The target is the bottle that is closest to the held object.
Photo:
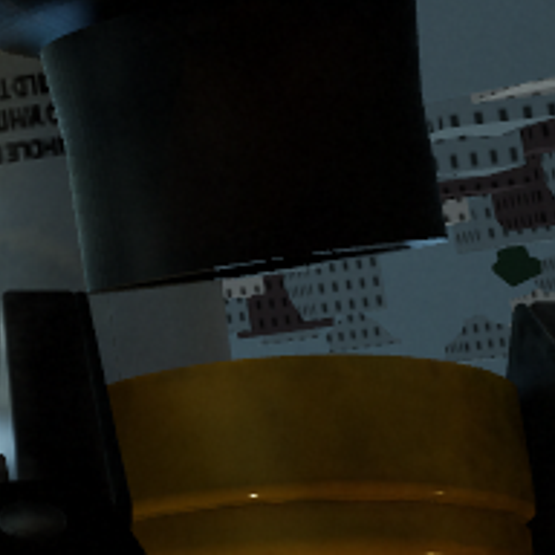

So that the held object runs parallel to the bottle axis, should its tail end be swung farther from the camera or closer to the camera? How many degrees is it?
15° farther
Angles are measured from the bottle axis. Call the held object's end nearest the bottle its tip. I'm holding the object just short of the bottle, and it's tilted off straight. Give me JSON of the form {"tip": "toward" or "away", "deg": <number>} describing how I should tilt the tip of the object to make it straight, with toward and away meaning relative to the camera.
{"tip": "toward", "deg": 15}
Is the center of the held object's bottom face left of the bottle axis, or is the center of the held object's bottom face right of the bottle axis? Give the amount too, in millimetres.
1 mm left
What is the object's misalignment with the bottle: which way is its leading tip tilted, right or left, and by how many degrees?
Right, 4 degrees
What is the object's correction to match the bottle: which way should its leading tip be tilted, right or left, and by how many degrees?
Left, 4 degrees
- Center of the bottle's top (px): [265, 268]
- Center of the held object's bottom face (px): [282, 414]
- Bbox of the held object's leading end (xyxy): [50, 354, 520, 463]
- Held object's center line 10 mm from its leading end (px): [293, 532]
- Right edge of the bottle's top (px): [450, 242]
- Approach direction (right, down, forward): [-0.14, -0.98, 0.16]
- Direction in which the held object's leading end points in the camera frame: [-0.02, -0.91, 0.41]
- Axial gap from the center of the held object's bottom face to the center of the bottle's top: 13 mm
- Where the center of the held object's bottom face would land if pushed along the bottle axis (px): [259, 269]
